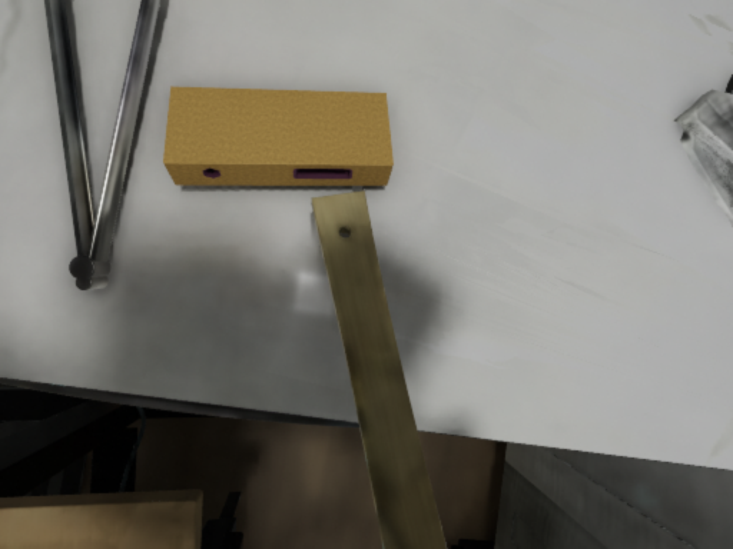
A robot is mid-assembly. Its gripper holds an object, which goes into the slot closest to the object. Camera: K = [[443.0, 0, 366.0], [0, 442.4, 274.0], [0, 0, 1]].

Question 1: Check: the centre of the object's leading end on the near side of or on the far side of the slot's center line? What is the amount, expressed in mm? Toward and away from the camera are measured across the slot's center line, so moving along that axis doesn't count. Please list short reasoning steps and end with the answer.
Leading end at [337, 196], slot at [323, 173]
Gap along the axis ≈ 18.7 mm
Pushed straight in, it lands at [336, 161]
Its miss has a component of 11.9 px to the near side
Scale that way ≈ 1.17 px/mm
Offset = 11.9 / 1.17 = 10.2 mm
Answer: near side, 10.2 mm

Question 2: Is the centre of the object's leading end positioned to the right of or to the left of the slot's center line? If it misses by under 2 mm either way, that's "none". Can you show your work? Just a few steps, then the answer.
Leading end at [337, 196], slot at [323, 173]
Gap along the axis ≈ 18.7 mm
Pushed straight in, it lands at [336, 161]
Its miss has a component of 13.6 px right
Scale that way ≈ 2.07 px/mm
Offset = 13.6 / 2.07 = 6.6 mm
Answer: right

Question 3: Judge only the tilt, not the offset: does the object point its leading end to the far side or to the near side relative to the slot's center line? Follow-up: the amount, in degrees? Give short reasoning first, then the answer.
If it were straight, the object would be seen about 60° from end-on
It's seen about 57° from end-on
Its tail end leans 60 - 57 = 3° to the near side, so its leading end points to the far side
Answer: far side, 3°

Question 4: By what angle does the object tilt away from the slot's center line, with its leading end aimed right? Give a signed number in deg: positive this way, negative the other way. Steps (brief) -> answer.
Leading end at [337, 196]
50 mm back along its center line: [360, 295]
If it were straight, that would be at [343, 300]
The difference has a component of 16.9 px right
At about 2.38 px/mm, that's 16.9 / 2.38 = 7.1 mm
Its tail end leans asin(7.1 / 50) = 8° that way, so its leading end points left
Answer: -8

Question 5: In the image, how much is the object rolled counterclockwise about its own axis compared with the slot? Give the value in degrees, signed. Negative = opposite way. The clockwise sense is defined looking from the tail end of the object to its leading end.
-1

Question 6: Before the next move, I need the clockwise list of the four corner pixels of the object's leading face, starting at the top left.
[310, 195], [365, 189], [363, 197], [310, 203]

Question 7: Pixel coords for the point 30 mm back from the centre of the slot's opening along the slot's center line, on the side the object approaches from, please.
[325, 228]

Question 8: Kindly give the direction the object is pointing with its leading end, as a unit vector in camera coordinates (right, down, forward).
[-0.21, -0.90, 0.39]

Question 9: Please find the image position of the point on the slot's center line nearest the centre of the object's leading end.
[324, 207]
